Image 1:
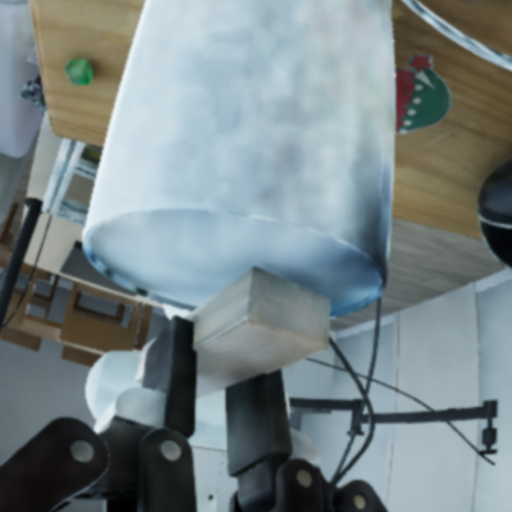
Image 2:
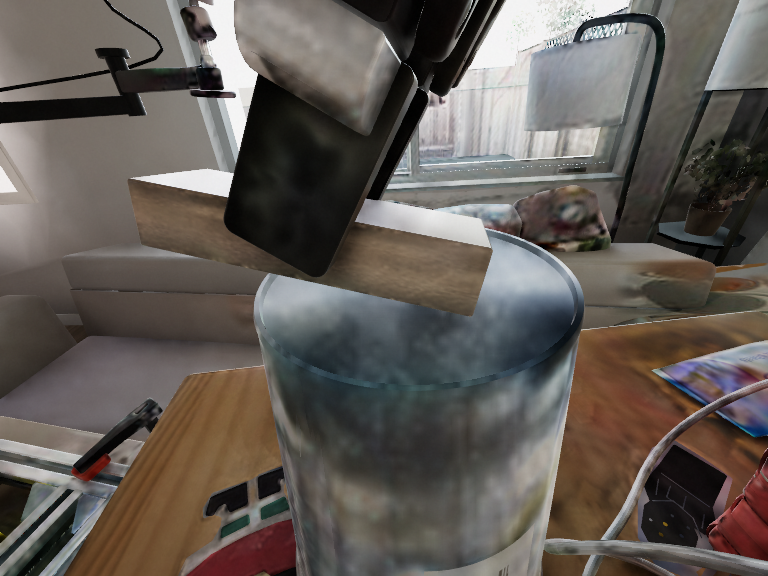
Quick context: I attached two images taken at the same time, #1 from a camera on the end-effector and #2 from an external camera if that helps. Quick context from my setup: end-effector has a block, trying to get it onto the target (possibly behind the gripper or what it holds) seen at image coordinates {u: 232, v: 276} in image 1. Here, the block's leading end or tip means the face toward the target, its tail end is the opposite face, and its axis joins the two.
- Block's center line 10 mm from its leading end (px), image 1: [215, 357]
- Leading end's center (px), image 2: [317, 260]
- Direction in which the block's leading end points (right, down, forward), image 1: [0.16, -0.71, 0.68]
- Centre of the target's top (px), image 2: [411, 278]
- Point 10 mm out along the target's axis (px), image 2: [410, 244]
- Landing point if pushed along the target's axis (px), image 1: [224, 300]
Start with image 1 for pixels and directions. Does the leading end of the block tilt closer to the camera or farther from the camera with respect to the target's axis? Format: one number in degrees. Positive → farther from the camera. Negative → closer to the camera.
+12
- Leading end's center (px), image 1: [220, 328]
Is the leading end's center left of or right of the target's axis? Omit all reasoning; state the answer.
Left
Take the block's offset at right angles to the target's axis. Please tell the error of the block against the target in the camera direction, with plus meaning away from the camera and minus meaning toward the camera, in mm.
+23.8 mm
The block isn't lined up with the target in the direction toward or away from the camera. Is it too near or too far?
Too far
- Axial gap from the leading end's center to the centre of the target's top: 9.5 mm
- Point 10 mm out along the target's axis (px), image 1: [226, 311]
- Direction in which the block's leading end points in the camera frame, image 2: [-0.14, 0.88, 0.45]
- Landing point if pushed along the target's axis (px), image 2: [323, 293]
